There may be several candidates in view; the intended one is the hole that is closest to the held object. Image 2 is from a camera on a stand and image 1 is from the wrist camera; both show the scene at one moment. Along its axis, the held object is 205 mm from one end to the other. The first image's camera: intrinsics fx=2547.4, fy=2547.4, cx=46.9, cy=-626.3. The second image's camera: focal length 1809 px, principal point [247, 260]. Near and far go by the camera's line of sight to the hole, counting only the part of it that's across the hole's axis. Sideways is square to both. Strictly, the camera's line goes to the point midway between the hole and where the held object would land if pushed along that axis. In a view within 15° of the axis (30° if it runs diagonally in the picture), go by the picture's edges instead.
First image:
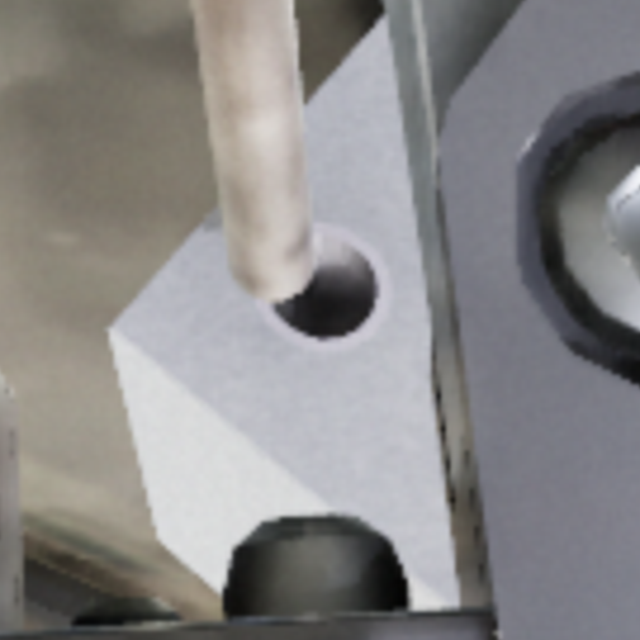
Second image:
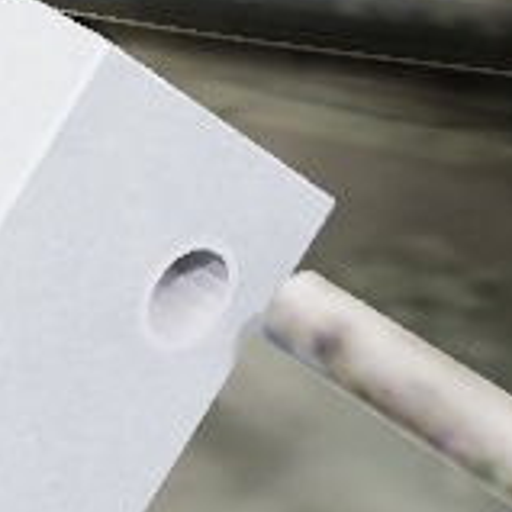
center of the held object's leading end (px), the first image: [272, 263]
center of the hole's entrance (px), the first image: [321, 286]
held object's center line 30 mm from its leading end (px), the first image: [245, 72]
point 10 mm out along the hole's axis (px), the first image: [316, 230]
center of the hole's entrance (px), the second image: [188, 295]
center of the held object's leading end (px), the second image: [288, 305]
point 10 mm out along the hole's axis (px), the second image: [267, 347]
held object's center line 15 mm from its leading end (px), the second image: [418, 389]
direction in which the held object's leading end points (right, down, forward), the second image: [-0.68, -0.44, 0.59]
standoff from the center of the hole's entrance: 8.5 mm
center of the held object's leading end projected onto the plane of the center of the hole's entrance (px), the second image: [221, 262]
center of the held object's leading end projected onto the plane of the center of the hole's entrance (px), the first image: [279, 310]

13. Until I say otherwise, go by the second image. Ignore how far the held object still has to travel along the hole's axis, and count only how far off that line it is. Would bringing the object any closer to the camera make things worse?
No

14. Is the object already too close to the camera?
No

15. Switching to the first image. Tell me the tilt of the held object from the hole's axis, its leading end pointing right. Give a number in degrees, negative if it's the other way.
0

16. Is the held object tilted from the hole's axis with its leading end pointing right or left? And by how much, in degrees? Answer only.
0 deg

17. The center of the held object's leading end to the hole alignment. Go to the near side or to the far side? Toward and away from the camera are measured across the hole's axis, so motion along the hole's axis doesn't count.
far side

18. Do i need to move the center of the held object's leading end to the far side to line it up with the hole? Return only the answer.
yes
